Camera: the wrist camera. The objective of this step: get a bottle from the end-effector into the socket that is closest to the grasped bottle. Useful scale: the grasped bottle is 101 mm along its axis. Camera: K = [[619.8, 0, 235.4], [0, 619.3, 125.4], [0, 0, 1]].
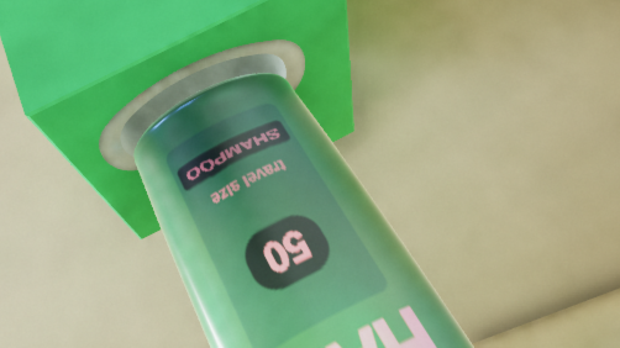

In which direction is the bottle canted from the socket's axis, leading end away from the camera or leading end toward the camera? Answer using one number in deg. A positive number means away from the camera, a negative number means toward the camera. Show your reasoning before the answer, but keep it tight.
If it were straight, the bottle would be seen about 56° from end-on
It's seen about 55° from end-on
Its back end leans 56 - 55 = 1° toward the camera, so its leading end points away from the camera
Answer: 1
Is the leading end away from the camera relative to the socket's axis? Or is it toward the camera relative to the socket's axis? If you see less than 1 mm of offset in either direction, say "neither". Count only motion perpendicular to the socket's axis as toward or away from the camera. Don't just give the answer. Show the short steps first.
Leading end at [209, 117], socket at [205, 108]
Gap along the axis ≈ 6.3 mm
Pushed straight in, it lands at [199, 98]
Its miss has a component of 11.7 px toward the camera
Scale that way ≈ 2.37 px/mm
Offset = 11.7 / 2.37 = 4.9 mm
Answer: Toward
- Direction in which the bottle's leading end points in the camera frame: [-0.42, -0.72, 0.55]
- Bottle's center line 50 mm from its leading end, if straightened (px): [309, 307]
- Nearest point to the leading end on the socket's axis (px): [215, 127]
